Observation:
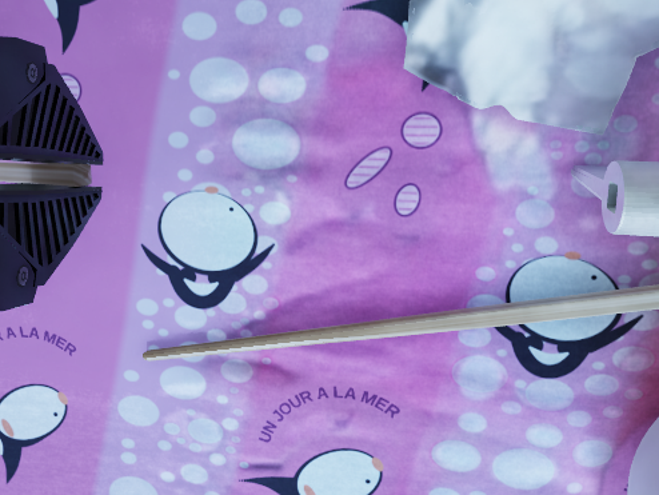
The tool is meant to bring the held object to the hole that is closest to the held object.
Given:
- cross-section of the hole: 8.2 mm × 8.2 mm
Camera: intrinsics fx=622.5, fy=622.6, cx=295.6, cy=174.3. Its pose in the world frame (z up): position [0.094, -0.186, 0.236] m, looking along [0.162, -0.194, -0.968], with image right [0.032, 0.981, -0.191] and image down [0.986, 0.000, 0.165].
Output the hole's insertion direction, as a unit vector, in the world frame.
[0.04, 1.00, 0.00]
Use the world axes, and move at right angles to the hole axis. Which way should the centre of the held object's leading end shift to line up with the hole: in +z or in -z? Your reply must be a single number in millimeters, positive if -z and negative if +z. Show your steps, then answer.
Move down in the image ≈ -0.8 mm, along [0.98, -0.04, 0.19]
Move away from the camera ≈ 9.1 mm, along [0.19, -0.01, -0.98]
z: -0.8 × 0.19 + 9.1 × -0.98 = -9.1 mm
Final answer: +9.1
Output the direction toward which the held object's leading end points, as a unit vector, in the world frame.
[-0.03, 0.92, 0.38]
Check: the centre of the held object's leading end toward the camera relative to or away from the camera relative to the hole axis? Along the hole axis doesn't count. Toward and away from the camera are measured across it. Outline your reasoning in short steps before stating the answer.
Leading end at [86, 175], hole at [612, 197]
Gap along the axis ≈ 155.7 mm
Pushed straight in, it lands at [622, 200]
Its miss has a component of 10.7 px toward the camera
Scale that way ≈ 1.17 px/mm
Offset = 10.7 / 1.17 = 9.1 mm
Final answer: toward
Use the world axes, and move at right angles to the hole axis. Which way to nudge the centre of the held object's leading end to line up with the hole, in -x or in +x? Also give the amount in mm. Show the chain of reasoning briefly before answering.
Move down in the image ≈ -0.8 mm, along [0.98, -0.04, 0.19]
Move away from the camera ≈ 9.1 mm, along [0.19, -0.01, -0.98]
x: -0.8 × 0.98 + 9.1 × 0.19 = 0.9 mm
Final answer: +x, 0.9 mm
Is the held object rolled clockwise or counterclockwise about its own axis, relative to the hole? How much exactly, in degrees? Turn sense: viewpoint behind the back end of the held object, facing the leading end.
Can't tell exactly from this view: probably between 9° clockwise and 19° counterclockwise. I'd look again from closer, or from another side.
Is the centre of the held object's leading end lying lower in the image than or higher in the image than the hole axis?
lower
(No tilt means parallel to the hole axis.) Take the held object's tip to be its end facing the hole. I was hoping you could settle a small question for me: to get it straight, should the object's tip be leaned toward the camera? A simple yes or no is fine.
No
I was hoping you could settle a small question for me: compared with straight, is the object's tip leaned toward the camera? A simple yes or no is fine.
Yes
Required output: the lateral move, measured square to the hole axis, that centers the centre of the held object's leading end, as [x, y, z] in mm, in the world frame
[0.9, 0.0, -9.1]
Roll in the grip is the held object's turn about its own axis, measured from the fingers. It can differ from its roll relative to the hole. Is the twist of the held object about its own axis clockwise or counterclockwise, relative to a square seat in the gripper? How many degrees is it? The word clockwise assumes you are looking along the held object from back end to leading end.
Can't tell exactly from this view: somewhere between 22° clockwise and 7° counterclockwise. I'd look again from closer, or from another side.
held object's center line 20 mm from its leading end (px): [47, 173]
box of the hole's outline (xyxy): [606, 180, 618, 214]
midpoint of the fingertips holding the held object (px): [60, 174]
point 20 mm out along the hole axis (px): [537, 193]
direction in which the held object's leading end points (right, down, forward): [0.83, 0.03, -0.55]
